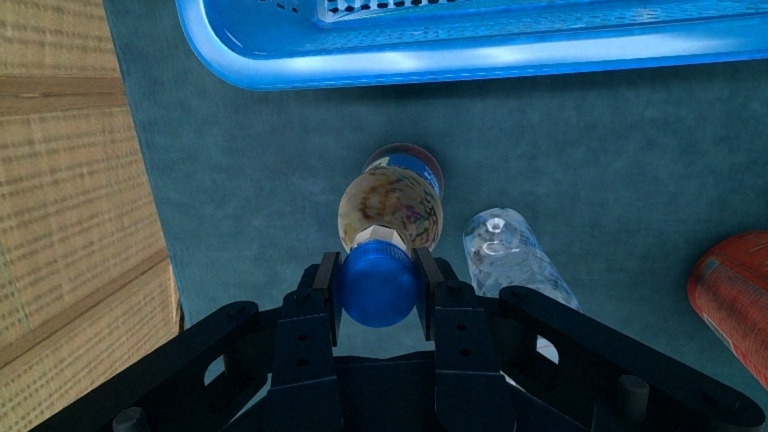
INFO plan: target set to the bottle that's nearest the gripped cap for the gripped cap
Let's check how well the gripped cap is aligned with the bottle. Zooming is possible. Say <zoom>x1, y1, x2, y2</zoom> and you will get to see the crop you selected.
<zoom>320, 200, 440, 320</zoom>
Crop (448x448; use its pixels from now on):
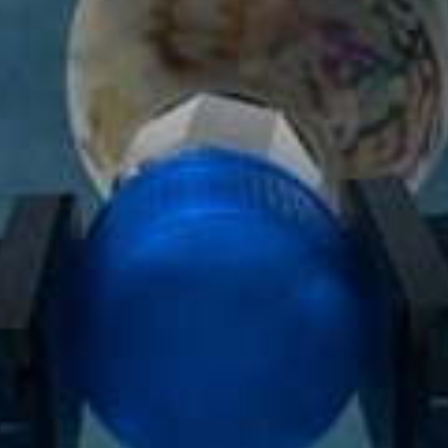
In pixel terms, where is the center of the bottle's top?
(203, 239)
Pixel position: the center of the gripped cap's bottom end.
(214, 279)
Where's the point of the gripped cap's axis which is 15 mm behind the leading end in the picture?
(220, 337)
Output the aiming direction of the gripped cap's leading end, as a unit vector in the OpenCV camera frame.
[-0.06, -0.24, 0.97]
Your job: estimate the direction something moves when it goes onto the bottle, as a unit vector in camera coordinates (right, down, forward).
[0.13, -0.33, 0.94]
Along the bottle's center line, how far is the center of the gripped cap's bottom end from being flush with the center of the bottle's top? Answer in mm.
6.1 mm
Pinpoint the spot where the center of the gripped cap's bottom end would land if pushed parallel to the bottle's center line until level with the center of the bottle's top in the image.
(222, 254)
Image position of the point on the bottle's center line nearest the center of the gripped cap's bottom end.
(195, 263)
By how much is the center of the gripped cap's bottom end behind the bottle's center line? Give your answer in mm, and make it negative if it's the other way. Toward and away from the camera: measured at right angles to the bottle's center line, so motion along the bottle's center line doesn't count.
1.1
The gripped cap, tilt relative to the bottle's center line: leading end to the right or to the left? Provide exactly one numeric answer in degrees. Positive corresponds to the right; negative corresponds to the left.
-8.6
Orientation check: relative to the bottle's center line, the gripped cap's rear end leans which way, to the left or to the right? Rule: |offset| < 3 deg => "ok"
Right
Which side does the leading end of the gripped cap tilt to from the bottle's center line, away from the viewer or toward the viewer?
Away
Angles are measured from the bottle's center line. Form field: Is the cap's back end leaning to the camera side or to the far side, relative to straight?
The back end leans 8.3° to the camera side.
